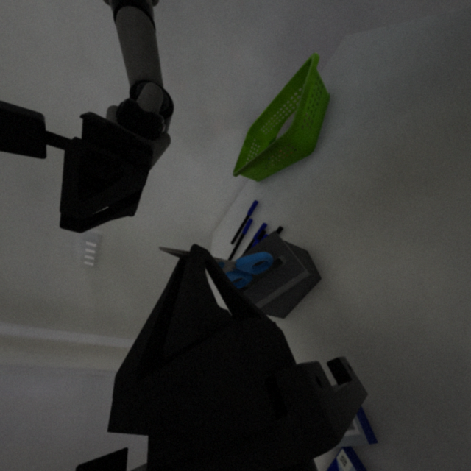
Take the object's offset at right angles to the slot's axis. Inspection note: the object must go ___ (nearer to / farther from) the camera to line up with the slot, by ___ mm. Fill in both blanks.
Nearer to, 3.5 mm
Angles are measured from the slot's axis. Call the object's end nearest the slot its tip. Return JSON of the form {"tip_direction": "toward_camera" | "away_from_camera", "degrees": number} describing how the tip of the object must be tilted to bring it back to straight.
{"tip_direction": "away_from_camera", "degrees": 5}
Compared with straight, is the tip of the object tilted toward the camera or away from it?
The tip is tilted 5° toward the camera.
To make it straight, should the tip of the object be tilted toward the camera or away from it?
The tip should be tilted 5° away from the camera.
